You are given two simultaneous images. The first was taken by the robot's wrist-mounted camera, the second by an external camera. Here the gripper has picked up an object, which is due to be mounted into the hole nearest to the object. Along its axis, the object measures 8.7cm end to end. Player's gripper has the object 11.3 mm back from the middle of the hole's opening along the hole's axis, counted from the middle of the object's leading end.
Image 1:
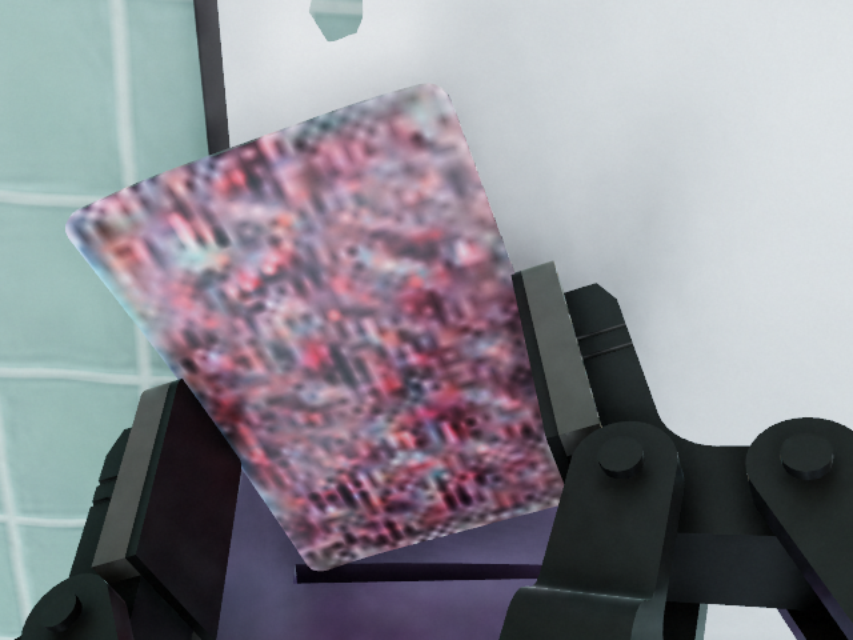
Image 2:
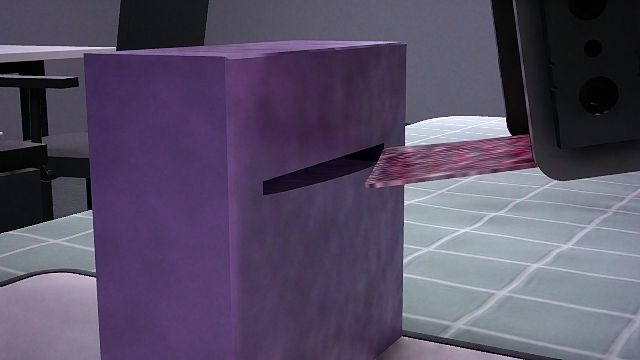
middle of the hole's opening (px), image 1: (447, 571)
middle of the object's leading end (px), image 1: (451, 533)
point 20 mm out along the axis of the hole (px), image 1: (449, 491)
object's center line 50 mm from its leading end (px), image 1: (349, 343)
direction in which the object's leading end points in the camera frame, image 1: [0.34, 0.74, 0.58]
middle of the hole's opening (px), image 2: (331, 170)
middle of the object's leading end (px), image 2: (374, 167)
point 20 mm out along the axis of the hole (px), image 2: (411, 177)
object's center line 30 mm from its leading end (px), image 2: (509, 151)
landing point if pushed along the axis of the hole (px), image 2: (330, 163)
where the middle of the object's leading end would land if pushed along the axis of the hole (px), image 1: (450, 577)
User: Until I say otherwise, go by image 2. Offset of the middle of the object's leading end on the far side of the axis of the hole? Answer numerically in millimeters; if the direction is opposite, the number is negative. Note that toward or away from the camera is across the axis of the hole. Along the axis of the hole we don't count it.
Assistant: -0.8
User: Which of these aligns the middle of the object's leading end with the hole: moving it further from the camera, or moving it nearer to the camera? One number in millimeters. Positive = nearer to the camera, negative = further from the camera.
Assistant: -0.8
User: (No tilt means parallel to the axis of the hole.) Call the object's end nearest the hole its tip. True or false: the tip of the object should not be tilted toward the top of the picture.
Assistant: False
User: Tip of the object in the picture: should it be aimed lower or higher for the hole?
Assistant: higher
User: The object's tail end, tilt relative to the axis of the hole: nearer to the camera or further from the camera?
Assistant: further
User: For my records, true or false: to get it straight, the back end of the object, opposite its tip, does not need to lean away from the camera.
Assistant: True
